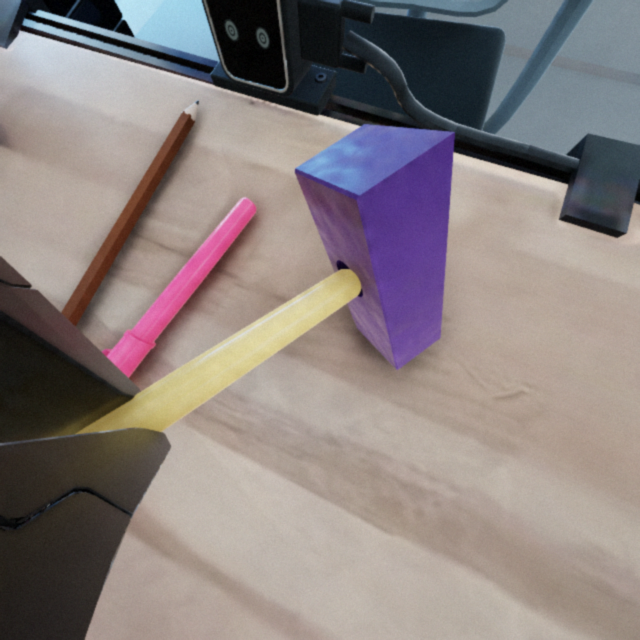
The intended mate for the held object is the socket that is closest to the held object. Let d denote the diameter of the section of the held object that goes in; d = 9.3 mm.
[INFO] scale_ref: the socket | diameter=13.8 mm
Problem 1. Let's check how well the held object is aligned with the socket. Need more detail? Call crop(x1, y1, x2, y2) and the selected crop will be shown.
crop(260, 200, 420, 360)
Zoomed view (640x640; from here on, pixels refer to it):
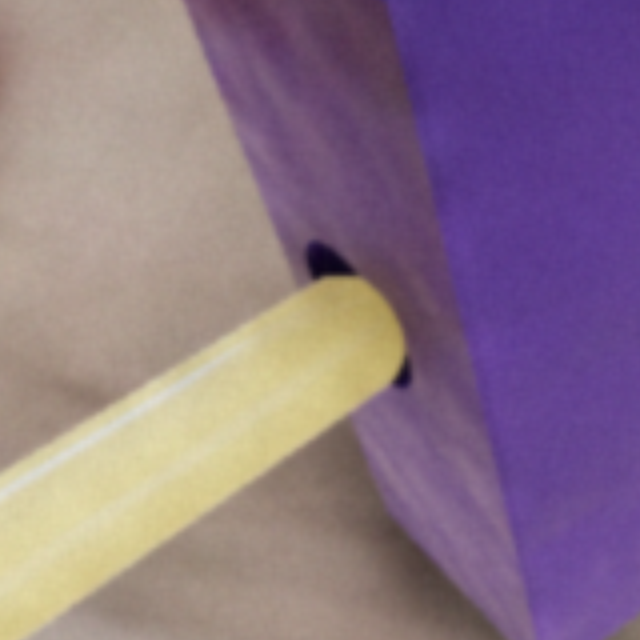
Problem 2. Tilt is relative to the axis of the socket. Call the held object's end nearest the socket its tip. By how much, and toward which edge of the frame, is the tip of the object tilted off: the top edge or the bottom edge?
2° toward the bottom edge
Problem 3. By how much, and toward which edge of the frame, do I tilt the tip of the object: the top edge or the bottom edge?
2° toward the top edge
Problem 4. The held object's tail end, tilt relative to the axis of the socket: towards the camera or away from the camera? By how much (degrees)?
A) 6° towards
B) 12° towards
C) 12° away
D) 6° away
B
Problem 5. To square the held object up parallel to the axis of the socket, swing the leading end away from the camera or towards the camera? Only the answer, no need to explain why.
Towards
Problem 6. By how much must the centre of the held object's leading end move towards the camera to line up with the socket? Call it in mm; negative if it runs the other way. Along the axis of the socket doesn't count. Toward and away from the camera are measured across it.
-6.5
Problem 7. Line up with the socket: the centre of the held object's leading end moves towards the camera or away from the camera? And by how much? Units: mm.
6.5 mm away
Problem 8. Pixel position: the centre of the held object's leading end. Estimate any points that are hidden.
(368, 322)
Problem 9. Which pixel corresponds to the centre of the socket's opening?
(357, 316)
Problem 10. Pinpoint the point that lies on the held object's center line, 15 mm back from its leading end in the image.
(202, 431)
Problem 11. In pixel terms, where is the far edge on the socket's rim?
(339, 329)
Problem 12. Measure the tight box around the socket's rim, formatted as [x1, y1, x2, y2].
[305, 240, 411, 388]
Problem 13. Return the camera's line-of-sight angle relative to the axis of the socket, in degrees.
74
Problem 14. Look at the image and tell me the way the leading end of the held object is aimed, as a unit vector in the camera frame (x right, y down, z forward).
[0.79, -0.54, 0.29]
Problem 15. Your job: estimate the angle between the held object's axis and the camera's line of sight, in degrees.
62
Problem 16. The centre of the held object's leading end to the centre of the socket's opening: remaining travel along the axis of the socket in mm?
1.4 mm
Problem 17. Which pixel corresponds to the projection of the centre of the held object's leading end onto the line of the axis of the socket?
(343, 325)
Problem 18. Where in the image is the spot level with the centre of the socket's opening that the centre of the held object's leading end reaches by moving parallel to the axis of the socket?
(384, 312)
